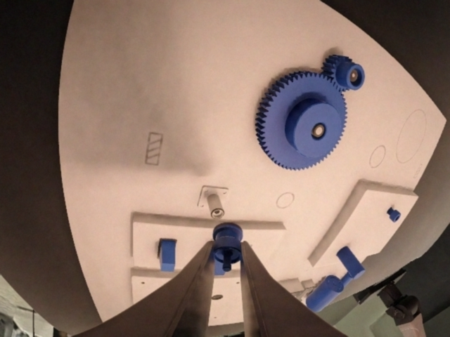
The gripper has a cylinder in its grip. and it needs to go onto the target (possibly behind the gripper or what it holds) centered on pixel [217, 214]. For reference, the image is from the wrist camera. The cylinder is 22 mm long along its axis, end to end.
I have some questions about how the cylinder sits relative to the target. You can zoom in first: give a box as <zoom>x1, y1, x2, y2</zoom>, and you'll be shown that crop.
<zoom>160, 150, 310, 300</zoom>
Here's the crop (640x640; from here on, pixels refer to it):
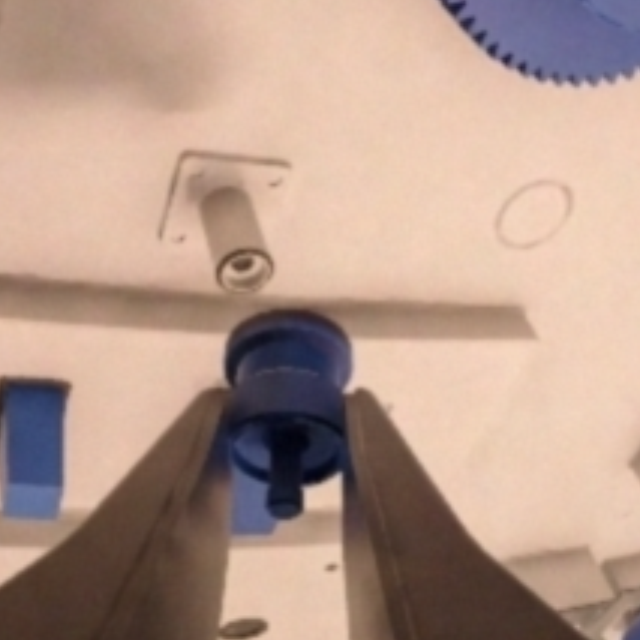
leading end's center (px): [288, 351]
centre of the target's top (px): [245, 273]
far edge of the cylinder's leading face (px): [300, 392]
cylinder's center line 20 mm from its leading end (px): [284, 492]
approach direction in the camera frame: [-0.23, -0.49, 0.84]
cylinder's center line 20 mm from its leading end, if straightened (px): [335, 489]
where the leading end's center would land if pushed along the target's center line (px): [245, 219]
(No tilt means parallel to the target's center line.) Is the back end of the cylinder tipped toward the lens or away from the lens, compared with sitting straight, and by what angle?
Toward the lens, 4°
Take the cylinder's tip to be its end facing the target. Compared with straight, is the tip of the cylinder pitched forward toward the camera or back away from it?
The tip is pitched back away from the camera.
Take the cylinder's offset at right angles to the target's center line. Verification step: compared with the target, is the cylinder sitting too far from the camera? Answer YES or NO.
NO
